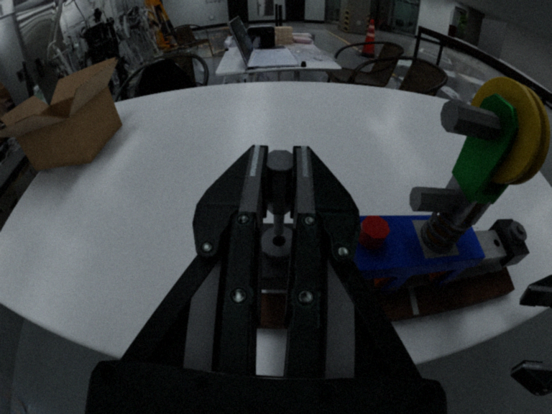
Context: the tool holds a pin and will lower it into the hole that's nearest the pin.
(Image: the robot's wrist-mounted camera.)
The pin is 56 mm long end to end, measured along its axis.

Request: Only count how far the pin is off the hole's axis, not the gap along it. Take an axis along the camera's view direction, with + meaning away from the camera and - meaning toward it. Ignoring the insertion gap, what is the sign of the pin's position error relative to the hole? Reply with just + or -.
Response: -

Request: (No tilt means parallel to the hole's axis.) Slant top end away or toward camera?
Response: away

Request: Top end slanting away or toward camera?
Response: toward

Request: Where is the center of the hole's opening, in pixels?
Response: (279, 240)

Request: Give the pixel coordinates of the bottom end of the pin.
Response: (278, 232)

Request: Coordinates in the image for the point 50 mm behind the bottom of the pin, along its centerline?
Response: (279, 169)

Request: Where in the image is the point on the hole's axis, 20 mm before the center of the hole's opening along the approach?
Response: (278, 222)

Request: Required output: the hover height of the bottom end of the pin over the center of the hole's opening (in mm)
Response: 13 mm

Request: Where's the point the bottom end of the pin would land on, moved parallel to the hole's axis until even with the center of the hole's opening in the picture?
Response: (278, 243)

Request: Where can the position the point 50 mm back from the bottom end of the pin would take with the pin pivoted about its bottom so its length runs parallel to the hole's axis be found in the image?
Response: (277, 167)
